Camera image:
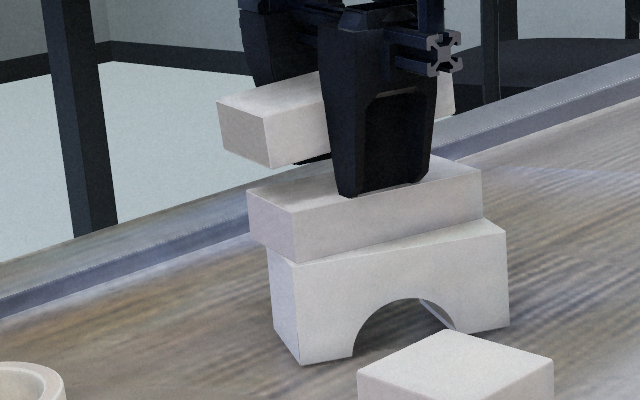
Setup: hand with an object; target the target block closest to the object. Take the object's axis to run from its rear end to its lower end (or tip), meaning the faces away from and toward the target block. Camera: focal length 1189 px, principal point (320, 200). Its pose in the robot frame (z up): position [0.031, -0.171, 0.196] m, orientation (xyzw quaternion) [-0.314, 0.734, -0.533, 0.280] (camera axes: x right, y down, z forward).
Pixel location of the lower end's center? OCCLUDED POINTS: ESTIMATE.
(340, 132)
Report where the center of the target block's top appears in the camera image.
(363, 179)
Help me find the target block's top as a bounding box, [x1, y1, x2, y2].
[243, 151, 483, 212]
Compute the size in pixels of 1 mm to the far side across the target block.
0.9
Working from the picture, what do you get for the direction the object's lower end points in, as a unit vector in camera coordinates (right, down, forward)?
[0.13, 0.93, 0.33]
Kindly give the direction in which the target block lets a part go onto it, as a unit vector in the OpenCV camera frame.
[0.08, 0.96, 0.27]
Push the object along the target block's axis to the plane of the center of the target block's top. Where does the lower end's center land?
(343, 176)
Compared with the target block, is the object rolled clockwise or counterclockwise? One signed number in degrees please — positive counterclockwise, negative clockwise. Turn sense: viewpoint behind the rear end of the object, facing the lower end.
+3
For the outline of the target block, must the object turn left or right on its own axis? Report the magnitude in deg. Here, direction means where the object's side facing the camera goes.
left, 3°
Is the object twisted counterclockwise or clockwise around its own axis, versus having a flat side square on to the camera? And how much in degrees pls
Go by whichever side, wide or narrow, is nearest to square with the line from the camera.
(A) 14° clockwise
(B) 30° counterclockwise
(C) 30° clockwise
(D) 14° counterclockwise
B
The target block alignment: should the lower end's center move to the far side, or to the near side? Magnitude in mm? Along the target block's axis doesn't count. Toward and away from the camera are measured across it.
near side, 4.4 mm
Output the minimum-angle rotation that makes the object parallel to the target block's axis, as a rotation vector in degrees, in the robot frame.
[5, 1, 0]
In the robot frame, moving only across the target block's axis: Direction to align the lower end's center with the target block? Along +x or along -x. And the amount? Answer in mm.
-x, 7.0 mm
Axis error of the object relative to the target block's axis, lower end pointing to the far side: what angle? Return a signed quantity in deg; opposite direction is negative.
+4
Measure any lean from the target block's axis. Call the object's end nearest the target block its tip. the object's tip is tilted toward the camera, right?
no
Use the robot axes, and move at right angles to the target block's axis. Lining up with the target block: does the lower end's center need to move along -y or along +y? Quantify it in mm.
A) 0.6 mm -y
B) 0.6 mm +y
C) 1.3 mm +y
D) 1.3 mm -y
D
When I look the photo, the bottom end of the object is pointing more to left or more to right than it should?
right
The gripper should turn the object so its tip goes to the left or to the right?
So the tip goes to the left.
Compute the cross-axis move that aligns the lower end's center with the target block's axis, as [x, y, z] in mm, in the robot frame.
[-7.0, -1.3, 0.0]
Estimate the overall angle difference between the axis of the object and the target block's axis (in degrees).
5°
